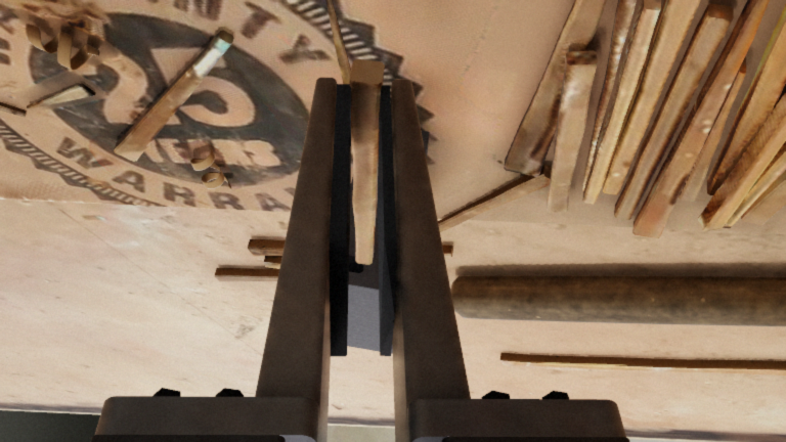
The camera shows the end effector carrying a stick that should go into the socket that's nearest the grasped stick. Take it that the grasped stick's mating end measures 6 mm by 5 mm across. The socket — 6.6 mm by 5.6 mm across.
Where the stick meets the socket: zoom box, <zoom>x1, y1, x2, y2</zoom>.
<zoom>320, 210, 450, 340</zoom>
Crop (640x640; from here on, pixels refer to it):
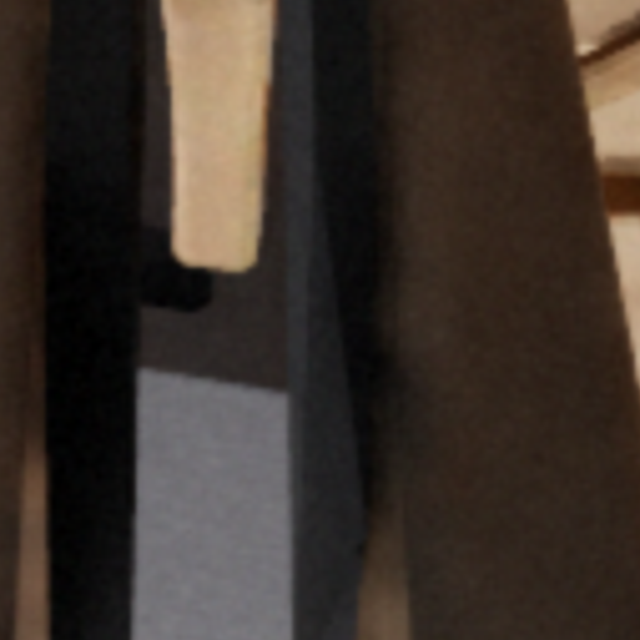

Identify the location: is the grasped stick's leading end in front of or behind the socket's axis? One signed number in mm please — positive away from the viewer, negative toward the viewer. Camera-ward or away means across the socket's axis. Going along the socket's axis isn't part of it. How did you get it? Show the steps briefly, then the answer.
Leading end at (217, 234), socket at (165, 268)
Gap along the axis ≈ 20.7 mm
Pushed straight in, it lands at (219, 374)
Its miss has a component of 107.1 px toward the viewer
Scale that way ≈ 14.17 px/mm
Offset = 107.1 / 14.17 = 7.6 mm
Answer: -7.6

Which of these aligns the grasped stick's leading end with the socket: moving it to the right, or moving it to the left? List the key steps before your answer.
Leading end at (217, 234), socket at (165, 268)
Gap along the axis ≈ 20.7 mm
Pushed straight in, it lands at (219, 374)
Its miss has a component of 51.3 px to the right
Scale that way ≈ 15.55 px/mm
Offset = 51.3 / 15.55 = 3.3 mm
Answer: Left

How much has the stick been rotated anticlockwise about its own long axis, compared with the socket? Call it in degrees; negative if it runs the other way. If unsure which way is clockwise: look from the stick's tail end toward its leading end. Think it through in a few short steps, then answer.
Across its leading end, its midline runs from (177, 228) to (258, 240)
Matched to the socket, that would run from (177, 227) to (258, 241)
So it's rolled about 2° anticlockwise
Answer: 2
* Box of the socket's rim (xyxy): [110, 225, 221, 311]
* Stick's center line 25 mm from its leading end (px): (220, 42)
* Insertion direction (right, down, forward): [-0.02, 0.47, 0.88]
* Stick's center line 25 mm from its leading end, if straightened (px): (215, 37)
